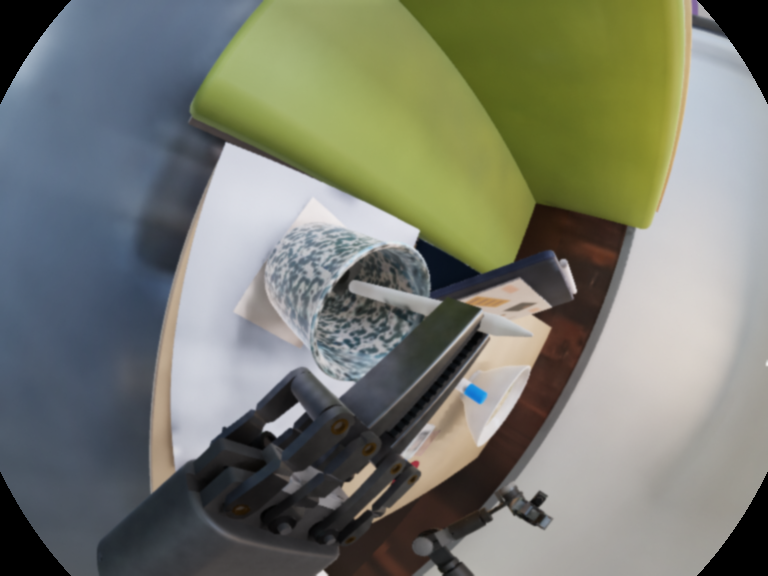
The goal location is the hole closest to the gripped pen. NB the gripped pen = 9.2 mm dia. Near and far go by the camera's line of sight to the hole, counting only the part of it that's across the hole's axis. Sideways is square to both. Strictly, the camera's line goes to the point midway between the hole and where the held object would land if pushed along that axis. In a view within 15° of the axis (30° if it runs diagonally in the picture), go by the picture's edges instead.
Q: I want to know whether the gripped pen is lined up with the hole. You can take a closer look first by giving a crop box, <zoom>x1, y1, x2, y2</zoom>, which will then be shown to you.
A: <zoom>300, 250, 400, 350</zoom>
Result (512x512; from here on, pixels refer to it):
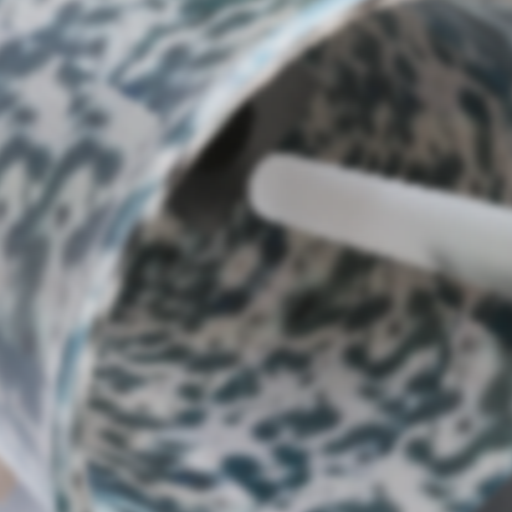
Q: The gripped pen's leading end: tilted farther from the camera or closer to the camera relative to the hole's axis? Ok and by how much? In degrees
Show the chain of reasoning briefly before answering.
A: If it were straight, the gripped pen would be seen about 43° from end-on
It's seen about 35° from end-on
Its rear end leans 43 - 35 = 8° closer to the camera, so its leading end points farther from the camera
Answer: 8 degrees farther
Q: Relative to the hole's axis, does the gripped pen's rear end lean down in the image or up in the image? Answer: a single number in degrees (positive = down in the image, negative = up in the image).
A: -9
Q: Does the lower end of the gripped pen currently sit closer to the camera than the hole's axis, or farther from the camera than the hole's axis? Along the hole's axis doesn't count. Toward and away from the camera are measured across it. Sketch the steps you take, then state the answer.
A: Leading end at (269, 184), hole at (213, 128)
Gap along the axis ≈ 7.0 mm
Pushed straight in, it lands at (240, 166)
Its miss has a component of 42.4 px farther from the camera
Scale that way ≈ 5.41 px/mm
Offset = 42.4 / 5.41 = 7.8 mm
Answer: farther
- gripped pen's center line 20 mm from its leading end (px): (356, 208)
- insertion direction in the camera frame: [-0.66, -0.36, 0.66]
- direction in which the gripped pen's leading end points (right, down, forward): [-0.64, -0.16, 0.75]
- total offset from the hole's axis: 8.3 mm
